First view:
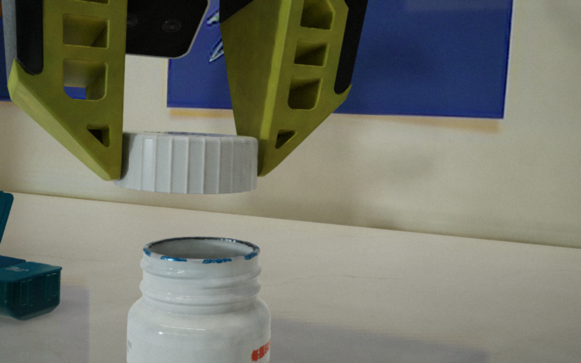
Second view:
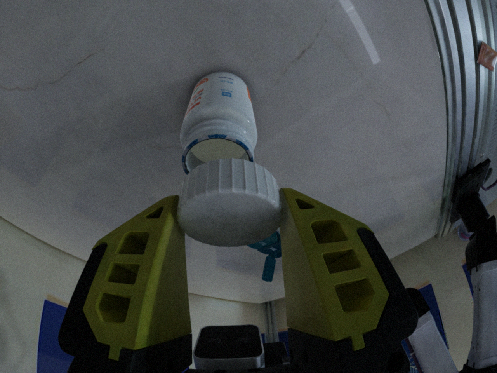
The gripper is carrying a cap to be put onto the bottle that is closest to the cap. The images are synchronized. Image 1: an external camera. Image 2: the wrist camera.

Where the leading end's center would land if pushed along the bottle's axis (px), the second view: (228, 163)
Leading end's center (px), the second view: (229, 194)
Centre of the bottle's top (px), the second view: (217, 165)
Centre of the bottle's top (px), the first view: (202, 246)
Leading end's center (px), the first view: (186, 185)
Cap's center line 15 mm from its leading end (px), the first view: (187, 135)

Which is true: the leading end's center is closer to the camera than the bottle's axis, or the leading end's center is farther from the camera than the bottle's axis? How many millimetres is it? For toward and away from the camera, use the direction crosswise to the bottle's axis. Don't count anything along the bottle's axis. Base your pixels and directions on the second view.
Closer, 1 mm
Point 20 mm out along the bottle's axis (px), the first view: (204, 182)

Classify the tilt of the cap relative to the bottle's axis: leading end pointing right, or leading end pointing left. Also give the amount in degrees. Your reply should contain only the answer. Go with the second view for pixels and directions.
Right, 1°
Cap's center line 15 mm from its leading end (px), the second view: (230, 224)
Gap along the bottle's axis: 19 mm

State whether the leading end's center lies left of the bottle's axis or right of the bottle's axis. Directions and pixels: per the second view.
Right
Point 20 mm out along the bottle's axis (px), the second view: (216, 197)
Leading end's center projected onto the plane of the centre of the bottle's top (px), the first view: (184, 248)
